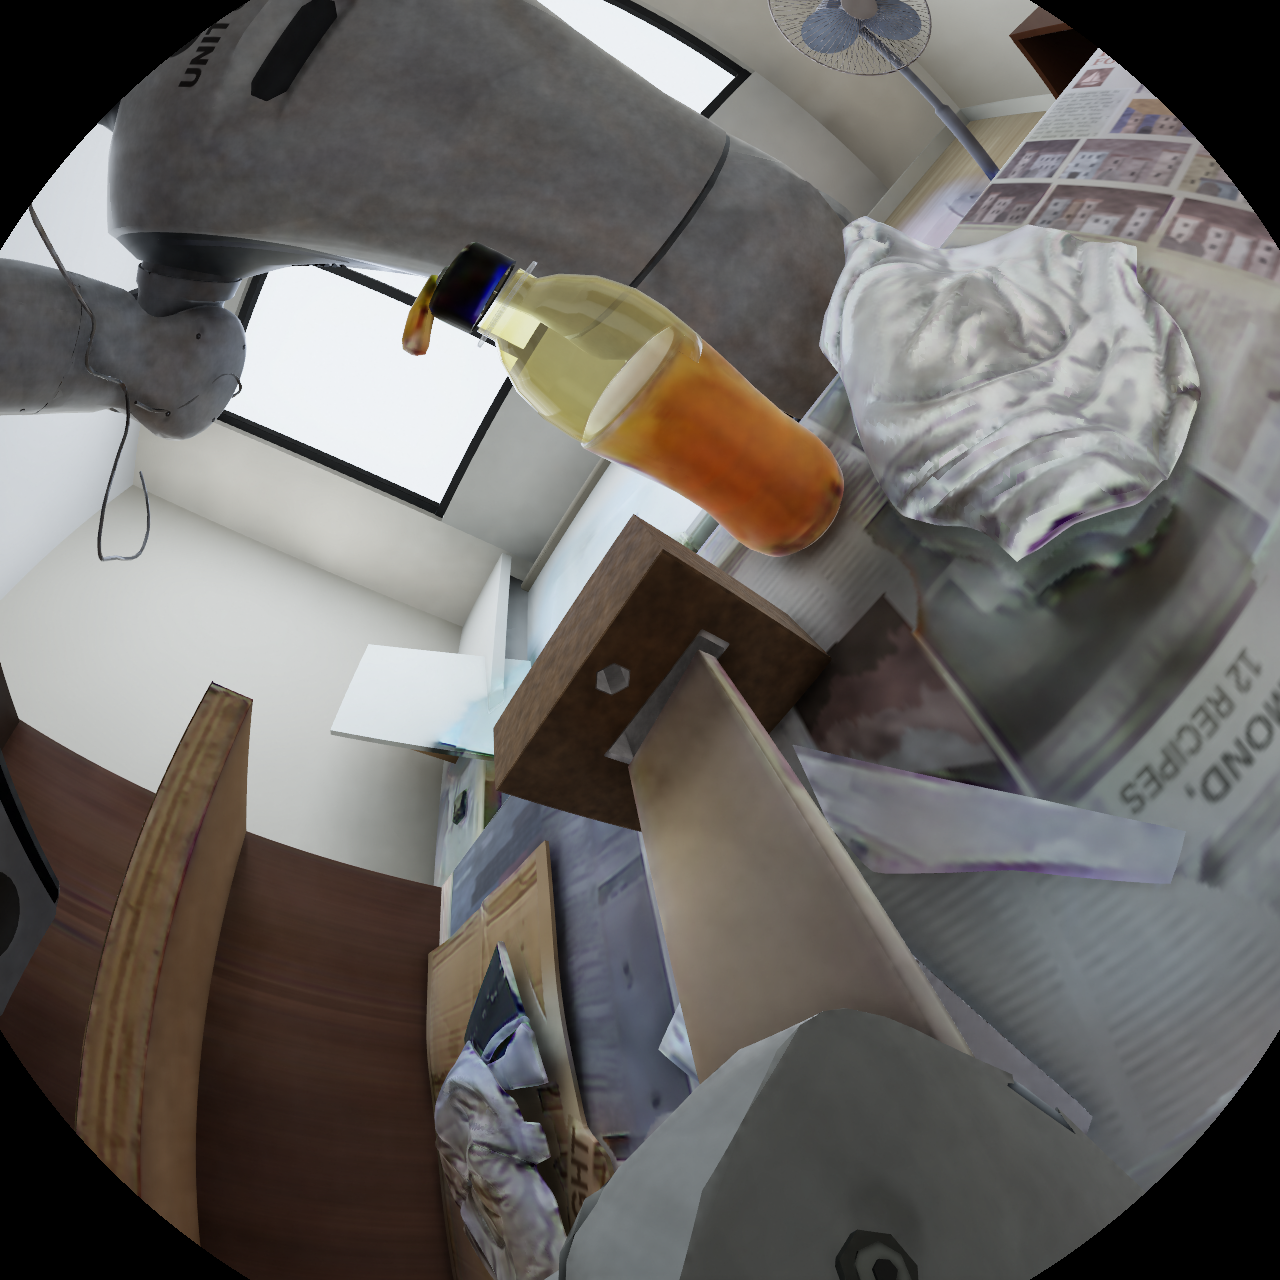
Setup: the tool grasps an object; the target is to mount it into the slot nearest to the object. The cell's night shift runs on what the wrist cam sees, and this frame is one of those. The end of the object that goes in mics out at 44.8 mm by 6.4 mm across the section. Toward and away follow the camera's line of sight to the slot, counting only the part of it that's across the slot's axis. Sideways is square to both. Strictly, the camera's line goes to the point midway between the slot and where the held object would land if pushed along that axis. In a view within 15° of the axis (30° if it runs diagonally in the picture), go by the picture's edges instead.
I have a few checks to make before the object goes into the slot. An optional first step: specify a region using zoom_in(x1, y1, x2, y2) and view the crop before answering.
zoom_in(420, 480, 1010, 1070)
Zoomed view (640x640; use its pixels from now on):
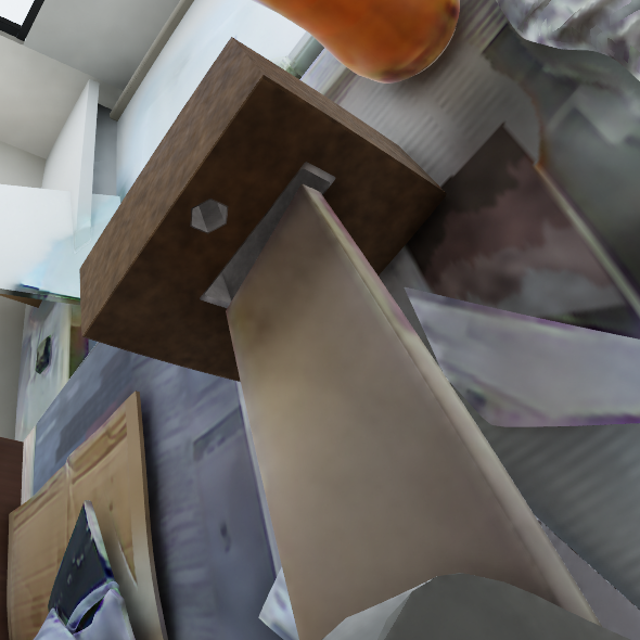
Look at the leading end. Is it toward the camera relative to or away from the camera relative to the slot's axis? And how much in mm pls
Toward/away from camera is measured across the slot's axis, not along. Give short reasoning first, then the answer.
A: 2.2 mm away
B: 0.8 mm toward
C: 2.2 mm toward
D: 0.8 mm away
Leading end at x=271, y=252, slot at x=265, y=241
Gap along the axis ≈ 2.9 mm
Pushed straight in, it lands at x=268, y=246
Its miss has a component of 5.7 px away from the camera
Scale that way ≈ 2.6 px/mm
Offset = 5.7 / 2.6 = 2.2 mm
=> A
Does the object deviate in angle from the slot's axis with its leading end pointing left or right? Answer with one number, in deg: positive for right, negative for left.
2
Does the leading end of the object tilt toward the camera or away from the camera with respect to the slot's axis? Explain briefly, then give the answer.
If it were straight, the object would be seen about 42° from end-on
It's seen about 31° from end-on
Its back end leans 42 - 31 = 11° toward the camera, so its leading end points away from the camera
=> away
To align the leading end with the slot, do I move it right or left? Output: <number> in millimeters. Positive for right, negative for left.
-0.1
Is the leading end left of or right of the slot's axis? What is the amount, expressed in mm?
right, 0.1 mm
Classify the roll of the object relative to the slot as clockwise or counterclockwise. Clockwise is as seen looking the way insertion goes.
counterclockwise
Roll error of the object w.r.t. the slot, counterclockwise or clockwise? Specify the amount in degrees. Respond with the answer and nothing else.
counterclockwise, 5°
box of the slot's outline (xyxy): [203, 167, 330, 305]
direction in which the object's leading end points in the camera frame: [-0.14, -0.35, 0.93]
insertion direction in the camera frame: [-0.24, -0.49, 0.83]
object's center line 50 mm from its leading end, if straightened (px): x=335, y=386
